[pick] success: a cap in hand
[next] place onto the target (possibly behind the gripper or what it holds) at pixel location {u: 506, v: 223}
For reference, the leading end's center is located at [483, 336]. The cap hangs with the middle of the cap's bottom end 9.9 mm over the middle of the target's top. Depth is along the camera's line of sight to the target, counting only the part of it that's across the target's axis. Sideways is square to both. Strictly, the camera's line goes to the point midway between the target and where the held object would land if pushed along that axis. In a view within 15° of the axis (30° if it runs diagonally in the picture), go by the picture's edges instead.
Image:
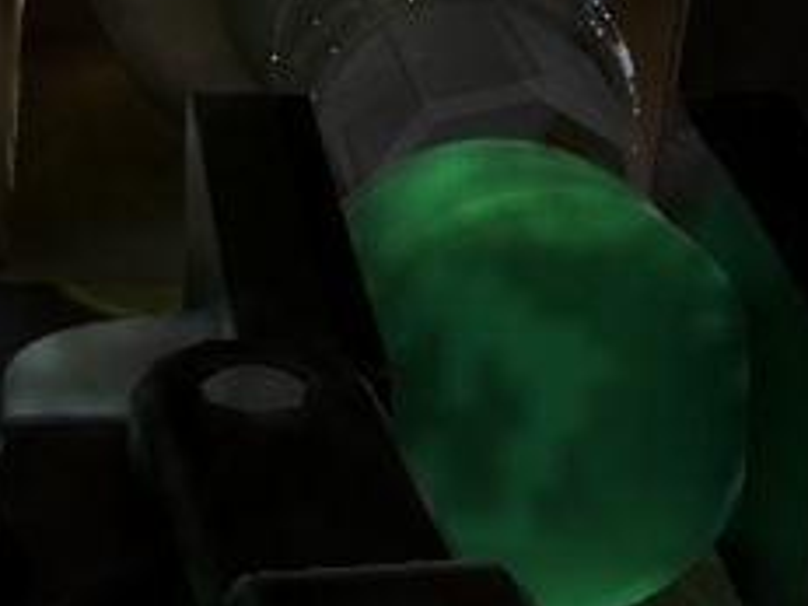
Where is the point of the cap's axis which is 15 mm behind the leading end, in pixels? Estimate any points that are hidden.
[535, 403]

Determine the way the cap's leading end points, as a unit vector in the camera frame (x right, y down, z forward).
[-0.04, -0.23, 0.97]

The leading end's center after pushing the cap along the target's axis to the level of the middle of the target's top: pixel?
[455, 270]

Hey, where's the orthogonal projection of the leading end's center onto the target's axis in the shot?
[537, 287]

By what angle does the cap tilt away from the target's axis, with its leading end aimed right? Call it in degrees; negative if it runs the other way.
-4.7

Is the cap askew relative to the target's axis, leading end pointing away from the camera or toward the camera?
away

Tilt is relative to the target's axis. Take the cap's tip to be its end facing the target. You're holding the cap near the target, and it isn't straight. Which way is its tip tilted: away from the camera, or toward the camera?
away

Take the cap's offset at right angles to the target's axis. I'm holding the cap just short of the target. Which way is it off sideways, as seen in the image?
Left.

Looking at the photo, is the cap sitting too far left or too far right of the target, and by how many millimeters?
Too far left, 4.3 mm

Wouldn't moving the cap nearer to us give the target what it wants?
Yes

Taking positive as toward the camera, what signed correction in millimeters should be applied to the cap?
+1.6 mm
